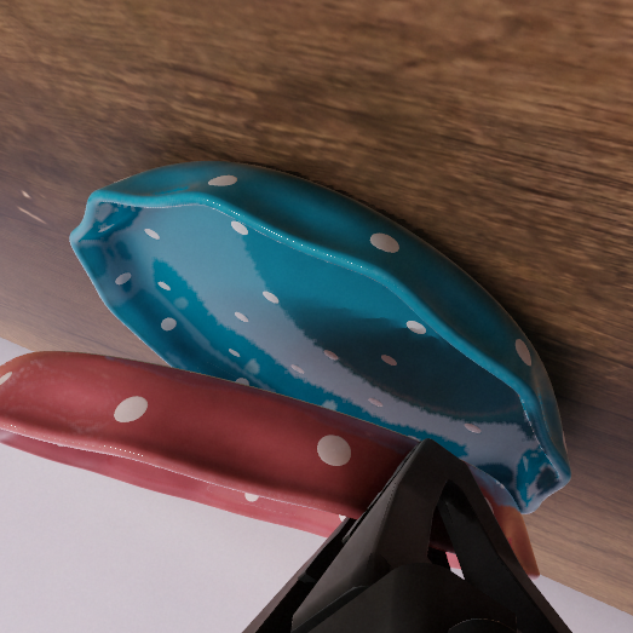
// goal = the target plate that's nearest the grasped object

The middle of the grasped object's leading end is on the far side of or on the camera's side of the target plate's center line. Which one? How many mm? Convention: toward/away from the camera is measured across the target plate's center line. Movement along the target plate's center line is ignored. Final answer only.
camera's side, 1.2 mm
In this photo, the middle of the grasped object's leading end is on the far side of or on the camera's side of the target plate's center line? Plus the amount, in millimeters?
camera's side, 1.2 mm
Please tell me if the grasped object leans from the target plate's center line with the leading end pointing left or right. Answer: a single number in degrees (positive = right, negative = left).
-14
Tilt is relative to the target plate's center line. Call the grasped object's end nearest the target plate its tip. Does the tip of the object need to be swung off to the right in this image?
Yes.
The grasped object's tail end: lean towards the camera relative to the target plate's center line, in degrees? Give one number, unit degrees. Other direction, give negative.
-5
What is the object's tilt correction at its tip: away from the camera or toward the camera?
The tip needs 5° away from the camera.
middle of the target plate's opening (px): [305, 380]
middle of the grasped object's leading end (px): [267, 438]
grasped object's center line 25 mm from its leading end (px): [247, 508]
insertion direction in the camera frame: [0.45, -0.78, 0.43]
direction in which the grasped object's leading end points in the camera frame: [0.24, -0.91, 0.33]
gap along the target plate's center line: 26.2 mm
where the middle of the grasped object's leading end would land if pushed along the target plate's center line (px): [303, 378]
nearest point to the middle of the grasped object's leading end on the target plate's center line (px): [269, 440]
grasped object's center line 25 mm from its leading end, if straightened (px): [230, 501]
